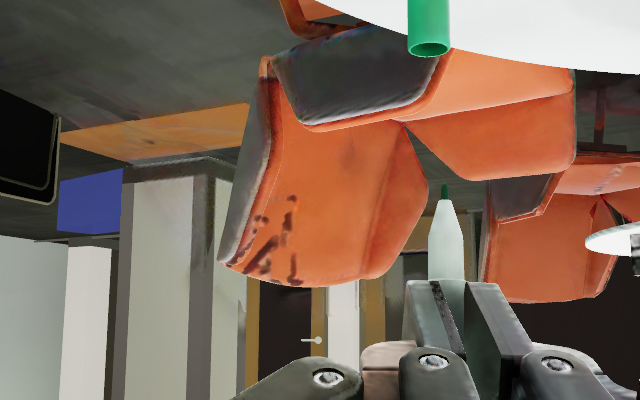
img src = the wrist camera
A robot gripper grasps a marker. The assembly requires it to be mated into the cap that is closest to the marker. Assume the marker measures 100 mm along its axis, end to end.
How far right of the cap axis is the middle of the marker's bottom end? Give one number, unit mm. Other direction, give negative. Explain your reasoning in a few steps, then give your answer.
Leading end at (444,180), cap at (429,49)
Gap along the axis ≈ 33.9 mm
Pushed straight in, it lands at (442,49)
Its miss has a component of 13.0 px right
Scale that way ≈ 4.0 px/mm
Offset = 13.0 / 4.0 = 3.2 mm
Answer: 3.2
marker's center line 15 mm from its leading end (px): (445,241)
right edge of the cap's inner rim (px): (447,48)
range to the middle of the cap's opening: 19.2 cm
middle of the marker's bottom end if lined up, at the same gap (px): (431,180)
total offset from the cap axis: 3.3 mm
